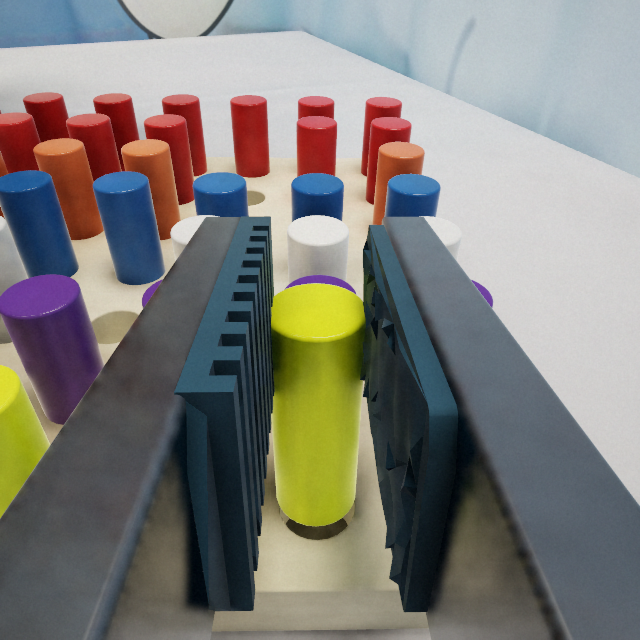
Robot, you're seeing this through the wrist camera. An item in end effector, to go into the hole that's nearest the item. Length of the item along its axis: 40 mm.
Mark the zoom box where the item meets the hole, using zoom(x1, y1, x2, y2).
zoom(160, 290, 510, 640)
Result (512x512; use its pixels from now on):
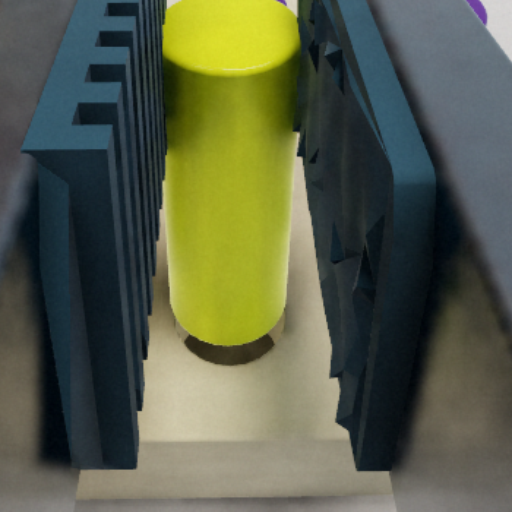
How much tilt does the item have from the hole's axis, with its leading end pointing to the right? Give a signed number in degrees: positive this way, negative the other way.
1
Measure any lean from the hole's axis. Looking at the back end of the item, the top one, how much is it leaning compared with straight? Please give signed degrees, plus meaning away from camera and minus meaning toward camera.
+3°
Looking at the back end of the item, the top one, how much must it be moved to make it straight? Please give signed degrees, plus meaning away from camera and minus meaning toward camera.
-3°
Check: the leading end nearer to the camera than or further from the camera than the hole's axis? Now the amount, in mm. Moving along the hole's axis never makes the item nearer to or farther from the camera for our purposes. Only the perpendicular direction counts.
0.4 mm further
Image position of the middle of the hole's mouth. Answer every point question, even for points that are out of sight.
[230, 312]
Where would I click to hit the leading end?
[228, 296]
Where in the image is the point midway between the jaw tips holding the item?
[226, 9]
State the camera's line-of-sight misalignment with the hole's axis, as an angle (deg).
33
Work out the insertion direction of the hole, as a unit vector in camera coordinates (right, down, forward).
[-0.02, 0.79, 0.61]
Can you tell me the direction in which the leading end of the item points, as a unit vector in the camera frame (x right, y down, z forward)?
[-0.01, 0.82, 0.57]
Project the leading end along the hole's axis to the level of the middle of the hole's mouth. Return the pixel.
[227, 309]
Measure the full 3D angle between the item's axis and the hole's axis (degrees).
3
